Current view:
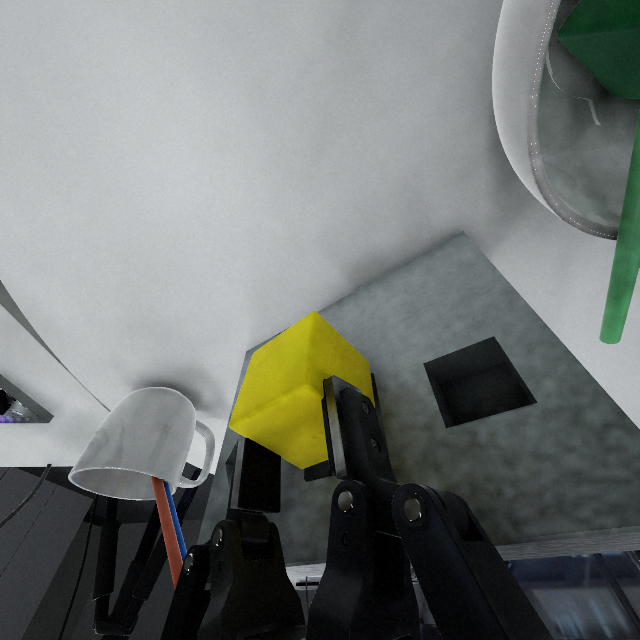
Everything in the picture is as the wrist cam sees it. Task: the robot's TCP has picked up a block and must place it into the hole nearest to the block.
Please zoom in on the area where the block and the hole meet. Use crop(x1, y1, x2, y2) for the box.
crop(240, 290, 470, 520)
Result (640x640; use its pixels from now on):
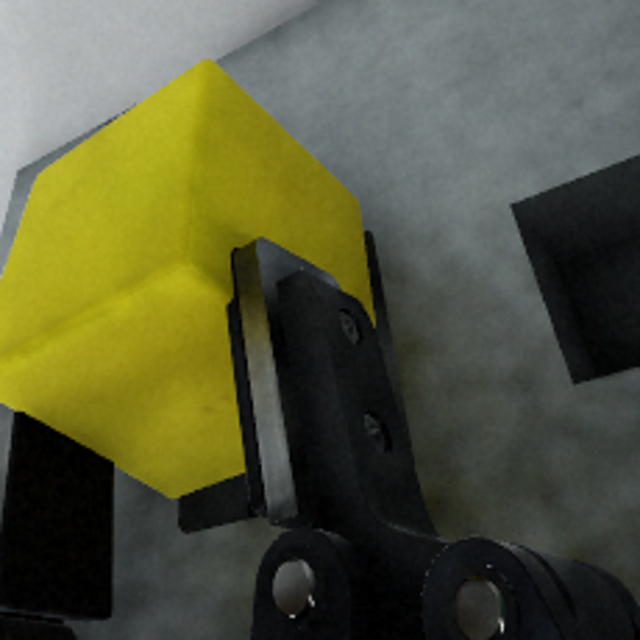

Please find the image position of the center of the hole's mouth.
(280, 373)

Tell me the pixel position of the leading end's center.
(272, 343)

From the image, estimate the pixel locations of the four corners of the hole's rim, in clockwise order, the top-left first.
(185, 302), (372, 226), (417, 477), (177, 537)

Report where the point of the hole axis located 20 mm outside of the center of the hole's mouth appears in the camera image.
(222, 333)

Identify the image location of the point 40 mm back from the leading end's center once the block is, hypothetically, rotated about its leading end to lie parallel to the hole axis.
(144, 249)

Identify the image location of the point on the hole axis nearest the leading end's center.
(261, 360)

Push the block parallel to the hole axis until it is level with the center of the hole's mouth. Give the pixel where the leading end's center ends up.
(290, 356)

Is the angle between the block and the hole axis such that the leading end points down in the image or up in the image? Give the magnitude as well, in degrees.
Down, 1°

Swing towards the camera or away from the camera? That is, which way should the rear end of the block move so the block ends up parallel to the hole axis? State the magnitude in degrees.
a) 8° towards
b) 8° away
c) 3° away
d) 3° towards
a

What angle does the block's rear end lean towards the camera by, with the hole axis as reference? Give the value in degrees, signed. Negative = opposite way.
-8
